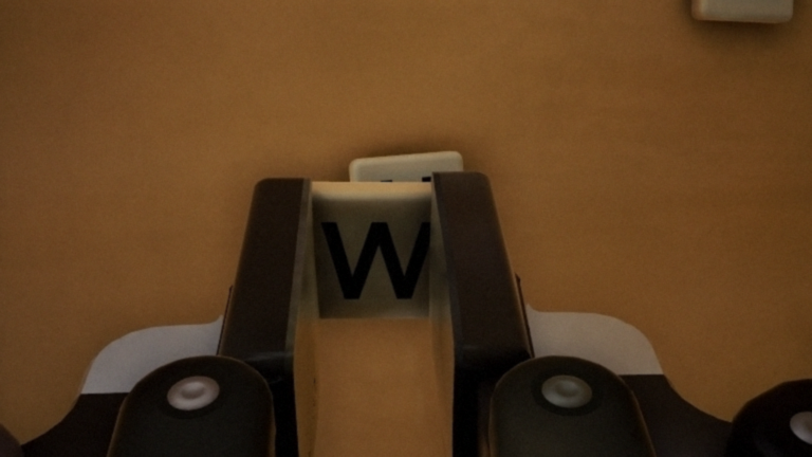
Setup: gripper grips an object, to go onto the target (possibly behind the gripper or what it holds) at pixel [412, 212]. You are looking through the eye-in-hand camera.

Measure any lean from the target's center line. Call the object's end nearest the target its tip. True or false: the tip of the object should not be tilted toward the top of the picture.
True
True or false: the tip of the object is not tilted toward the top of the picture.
False
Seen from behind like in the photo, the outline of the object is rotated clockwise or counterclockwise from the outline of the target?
clockwise
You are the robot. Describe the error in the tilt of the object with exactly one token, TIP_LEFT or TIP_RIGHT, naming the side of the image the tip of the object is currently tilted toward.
TIP_RIGHT
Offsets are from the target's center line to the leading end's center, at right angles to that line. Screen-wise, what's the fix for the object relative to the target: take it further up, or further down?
Take it further up on the screen.
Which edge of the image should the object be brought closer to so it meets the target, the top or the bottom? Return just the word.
top
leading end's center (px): [375, 244]
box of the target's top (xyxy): [351, 150, 471, 275]
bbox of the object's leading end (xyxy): [301, 178, 450, 304]
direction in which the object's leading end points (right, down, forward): [-0.05, -0.48, 0.88]
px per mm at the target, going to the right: 5.9
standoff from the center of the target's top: 28 mm
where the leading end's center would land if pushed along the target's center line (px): [337, 223]
